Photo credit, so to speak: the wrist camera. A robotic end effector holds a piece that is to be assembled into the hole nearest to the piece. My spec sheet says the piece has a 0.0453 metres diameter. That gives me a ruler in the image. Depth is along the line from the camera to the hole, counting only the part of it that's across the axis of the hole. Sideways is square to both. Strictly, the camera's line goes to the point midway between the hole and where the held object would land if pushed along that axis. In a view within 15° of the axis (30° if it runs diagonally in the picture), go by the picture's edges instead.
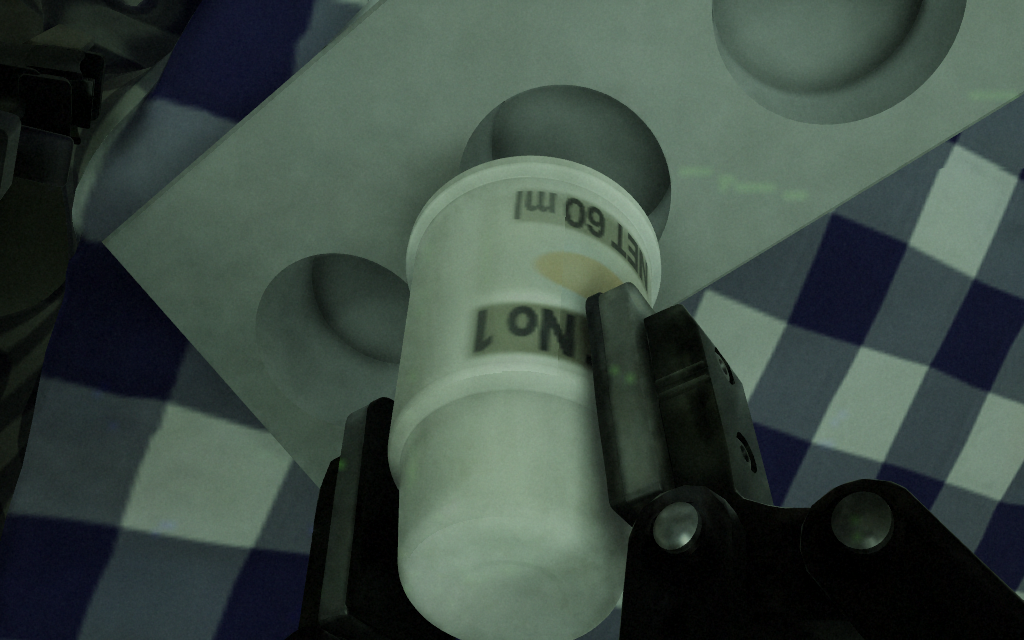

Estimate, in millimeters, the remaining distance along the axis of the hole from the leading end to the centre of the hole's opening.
37.8 mm

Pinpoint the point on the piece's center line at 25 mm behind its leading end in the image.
(526, 355)

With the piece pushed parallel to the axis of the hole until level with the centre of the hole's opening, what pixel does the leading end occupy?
(561, 206)

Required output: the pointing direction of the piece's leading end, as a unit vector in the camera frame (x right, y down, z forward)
[0.06, -0.61, 0.79]

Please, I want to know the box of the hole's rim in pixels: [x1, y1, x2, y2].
[457, 85, 670, 293]

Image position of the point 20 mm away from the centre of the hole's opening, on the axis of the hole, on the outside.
(548, 221)

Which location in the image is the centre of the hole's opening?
(562, 193)

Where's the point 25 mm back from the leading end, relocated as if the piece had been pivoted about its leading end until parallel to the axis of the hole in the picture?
(507, 320)

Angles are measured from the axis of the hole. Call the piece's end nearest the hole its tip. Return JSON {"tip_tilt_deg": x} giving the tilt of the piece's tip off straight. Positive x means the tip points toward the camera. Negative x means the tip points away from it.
{"tip_tilt_deg": 10}

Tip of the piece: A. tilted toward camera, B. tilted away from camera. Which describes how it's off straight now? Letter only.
A

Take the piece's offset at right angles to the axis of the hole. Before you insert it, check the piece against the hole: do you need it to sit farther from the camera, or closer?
Closer

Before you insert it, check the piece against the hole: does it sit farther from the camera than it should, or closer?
Farther

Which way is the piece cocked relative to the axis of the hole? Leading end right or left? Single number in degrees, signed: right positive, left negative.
-12

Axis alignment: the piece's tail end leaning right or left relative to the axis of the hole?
right
